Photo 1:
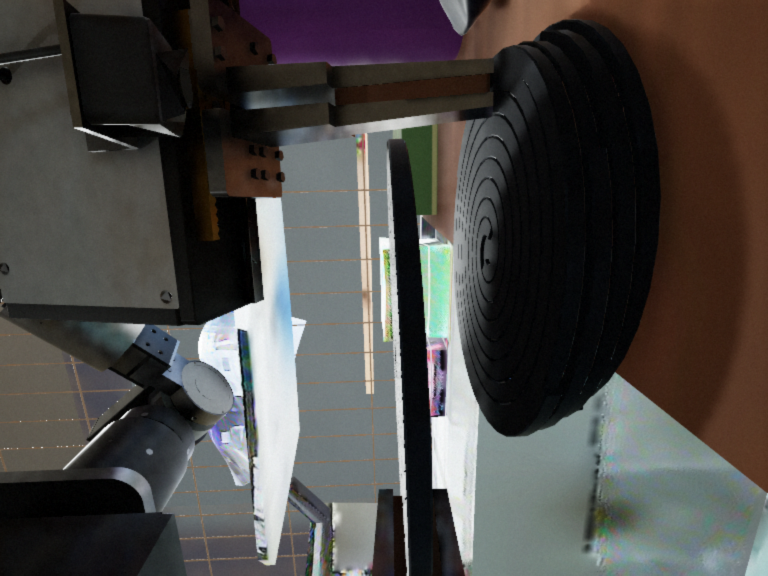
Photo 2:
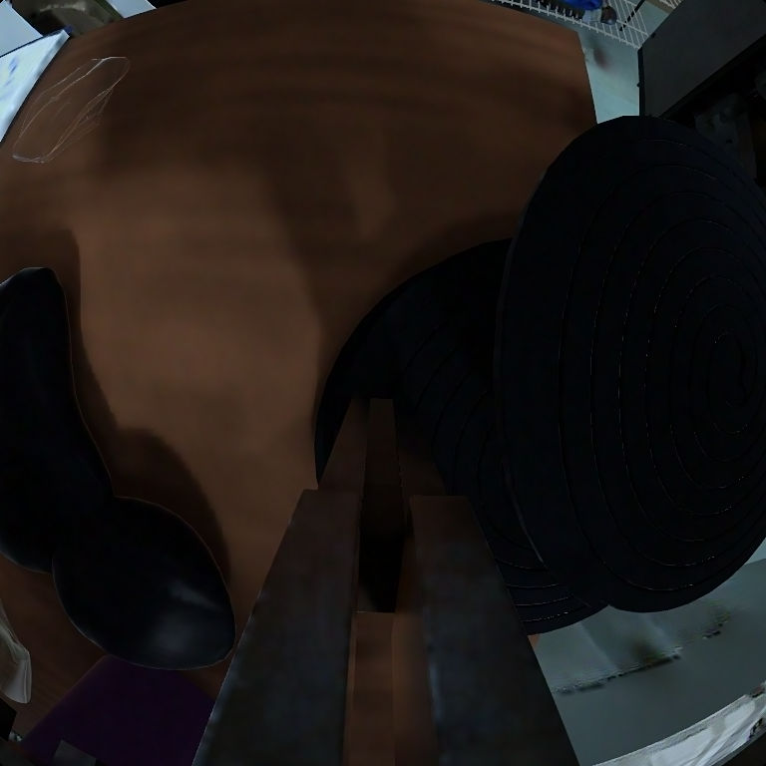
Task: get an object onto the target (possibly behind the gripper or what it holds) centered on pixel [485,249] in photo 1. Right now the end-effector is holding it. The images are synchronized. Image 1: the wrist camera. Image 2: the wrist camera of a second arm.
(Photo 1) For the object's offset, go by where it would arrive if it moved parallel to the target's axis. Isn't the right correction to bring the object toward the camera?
No
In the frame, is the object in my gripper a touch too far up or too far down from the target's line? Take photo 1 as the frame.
down
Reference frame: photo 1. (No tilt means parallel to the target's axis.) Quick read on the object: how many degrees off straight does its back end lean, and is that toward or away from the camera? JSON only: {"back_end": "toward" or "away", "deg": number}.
{"back_end": "away", "deg": 2}
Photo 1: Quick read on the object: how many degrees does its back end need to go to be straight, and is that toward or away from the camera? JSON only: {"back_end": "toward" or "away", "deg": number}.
{"back_end": "toward", "deg": 2}
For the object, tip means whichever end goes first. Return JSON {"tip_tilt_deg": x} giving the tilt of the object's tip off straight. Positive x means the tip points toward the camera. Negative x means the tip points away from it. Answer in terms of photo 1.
{"tip_tilt_deg": 2}
